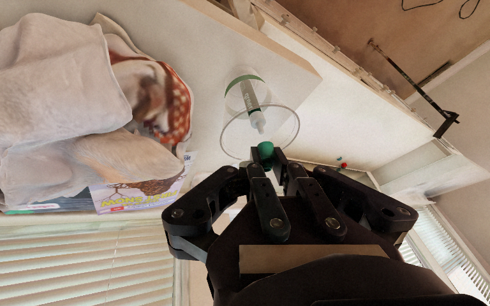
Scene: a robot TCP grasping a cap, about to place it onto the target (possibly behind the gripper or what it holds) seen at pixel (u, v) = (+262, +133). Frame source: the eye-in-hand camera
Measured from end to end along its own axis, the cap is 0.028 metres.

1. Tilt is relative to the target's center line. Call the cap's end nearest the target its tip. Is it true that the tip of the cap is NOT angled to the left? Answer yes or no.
yes

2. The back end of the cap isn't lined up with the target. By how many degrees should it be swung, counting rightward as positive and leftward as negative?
+13°

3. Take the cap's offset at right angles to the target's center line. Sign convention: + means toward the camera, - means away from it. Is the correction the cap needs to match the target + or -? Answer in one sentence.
The correction is -.

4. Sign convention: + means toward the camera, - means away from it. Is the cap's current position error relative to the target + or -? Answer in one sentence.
The error is +.
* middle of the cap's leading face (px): x=265, y=145
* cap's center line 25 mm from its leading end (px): x=266, y=167
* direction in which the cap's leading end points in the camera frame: [0.02, -0.85, 0.53]
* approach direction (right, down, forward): [-0.20, -0.80, 0.56]
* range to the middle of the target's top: 18.9 cm
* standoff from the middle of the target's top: 19.1 mm
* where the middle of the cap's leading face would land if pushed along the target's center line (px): x=260, y=132
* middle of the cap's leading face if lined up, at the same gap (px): x=266, y=147
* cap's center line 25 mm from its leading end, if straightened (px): x=272, y=166
